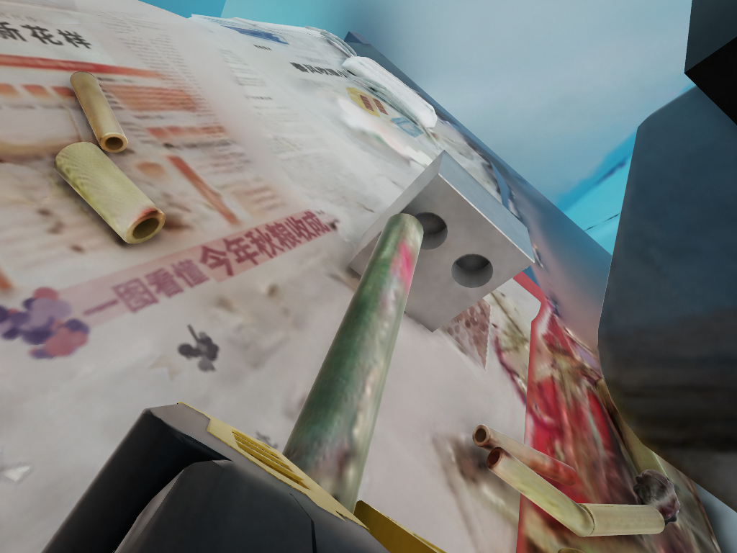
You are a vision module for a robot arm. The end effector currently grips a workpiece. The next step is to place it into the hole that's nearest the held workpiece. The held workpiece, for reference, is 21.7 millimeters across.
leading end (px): (403, 231)
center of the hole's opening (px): (426, 231)
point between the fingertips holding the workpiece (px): (306, 491)
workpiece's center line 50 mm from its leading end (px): (385, 282)
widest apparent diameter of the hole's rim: 42 px
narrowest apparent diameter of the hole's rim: 37 px
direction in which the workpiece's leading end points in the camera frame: [0.23, -0.54, 0.81]
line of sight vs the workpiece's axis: 28°
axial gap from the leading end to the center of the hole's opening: 9.1 mm
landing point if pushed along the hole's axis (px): (406, 223)
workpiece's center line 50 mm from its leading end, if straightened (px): (386, 283)
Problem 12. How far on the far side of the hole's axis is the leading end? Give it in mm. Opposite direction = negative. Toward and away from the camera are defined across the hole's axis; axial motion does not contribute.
-1.3
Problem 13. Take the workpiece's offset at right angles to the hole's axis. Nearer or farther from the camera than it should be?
nearer
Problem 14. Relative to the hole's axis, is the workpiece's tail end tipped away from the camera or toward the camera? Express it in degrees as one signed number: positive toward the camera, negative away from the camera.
1
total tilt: 1°
